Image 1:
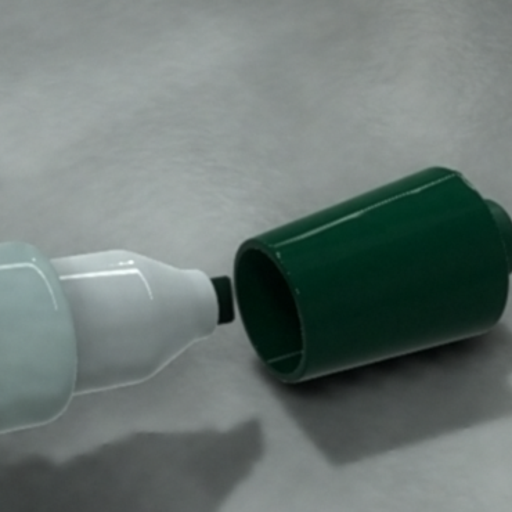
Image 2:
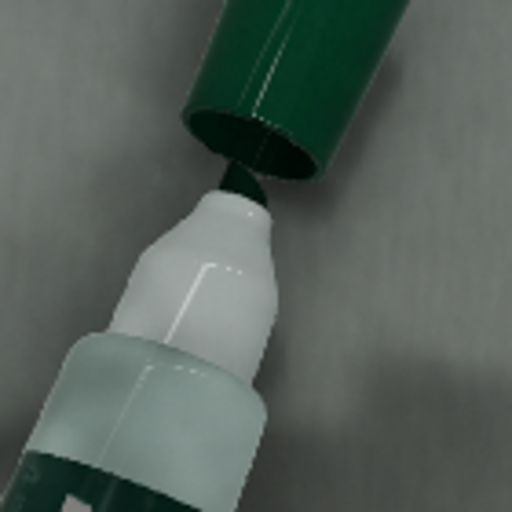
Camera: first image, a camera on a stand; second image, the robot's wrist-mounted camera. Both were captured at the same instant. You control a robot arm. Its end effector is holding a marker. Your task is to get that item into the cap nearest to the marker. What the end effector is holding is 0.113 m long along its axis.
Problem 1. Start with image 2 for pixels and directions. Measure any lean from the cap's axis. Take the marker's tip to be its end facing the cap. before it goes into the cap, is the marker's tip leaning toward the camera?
no

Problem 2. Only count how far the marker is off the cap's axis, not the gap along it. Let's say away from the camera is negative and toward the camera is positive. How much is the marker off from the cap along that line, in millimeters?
+3 mm

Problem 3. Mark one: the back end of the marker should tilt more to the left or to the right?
left

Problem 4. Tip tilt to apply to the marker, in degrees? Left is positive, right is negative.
-2.6°
